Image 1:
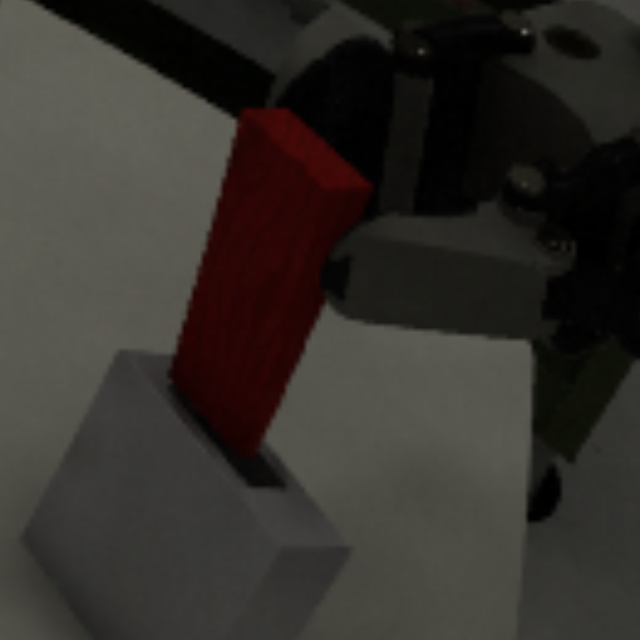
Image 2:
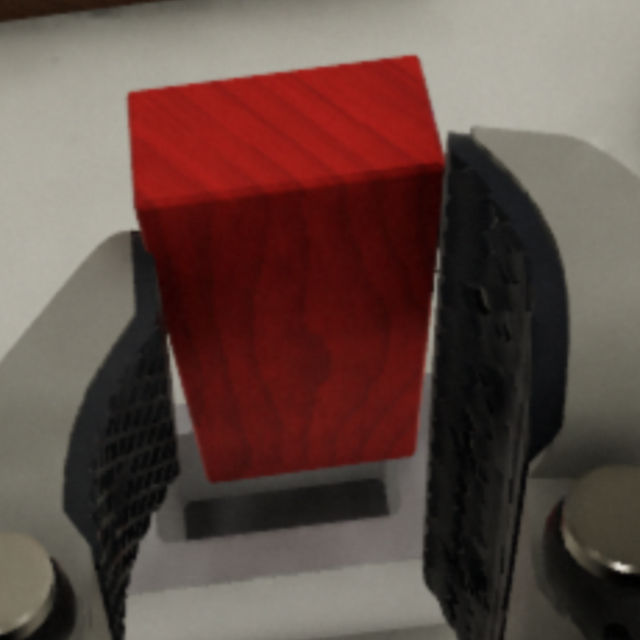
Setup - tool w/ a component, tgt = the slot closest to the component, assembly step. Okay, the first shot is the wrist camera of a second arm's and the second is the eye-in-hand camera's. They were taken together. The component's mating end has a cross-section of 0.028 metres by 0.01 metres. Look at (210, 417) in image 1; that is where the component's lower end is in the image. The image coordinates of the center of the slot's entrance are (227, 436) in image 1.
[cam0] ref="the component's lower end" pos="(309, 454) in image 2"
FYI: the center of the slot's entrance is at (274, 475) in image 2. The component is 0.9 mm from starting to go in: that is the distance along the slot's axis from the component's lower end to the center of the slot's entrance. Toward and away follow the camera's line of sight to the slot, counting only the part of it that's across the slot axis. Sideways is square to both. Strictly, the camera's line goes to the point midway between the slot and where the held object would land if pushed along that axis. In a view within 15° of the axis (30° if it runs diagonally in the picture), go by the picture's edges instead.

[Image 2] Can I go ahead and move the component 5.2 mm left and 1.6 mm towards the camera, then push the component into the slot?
No. Tilt the component's tail end 9° towards the camera, pivoting on its lower end. Then make that move, and slide it straight in.
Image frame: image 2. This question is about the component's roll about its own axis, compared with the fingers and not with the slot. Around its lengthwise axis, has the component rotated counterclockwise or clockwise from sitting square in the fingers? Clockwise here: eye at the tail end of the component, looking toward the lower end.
Counterclockwise
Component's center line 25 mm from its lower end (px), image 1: (246, 322)
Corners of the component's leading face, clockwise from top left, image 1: (164, 376), (181, 374), (256, 459), (239, 461)
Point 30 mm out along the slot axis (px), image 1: (288, 324)
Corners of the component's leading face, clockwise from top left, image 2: (203, 450), (410, 423), (417, 458), (207, 487)
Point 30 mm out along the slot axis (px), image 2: (257, 404)
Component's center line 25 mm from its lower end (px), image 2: (301, 361)
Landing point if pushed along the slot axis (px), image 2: (310, 456)
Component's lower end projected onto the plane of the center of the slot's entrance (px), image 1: (208, 420)
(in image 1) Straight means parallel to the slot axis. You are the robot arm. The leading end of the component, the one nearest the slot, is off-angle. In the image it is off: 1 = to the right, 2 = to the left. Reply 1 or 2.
1
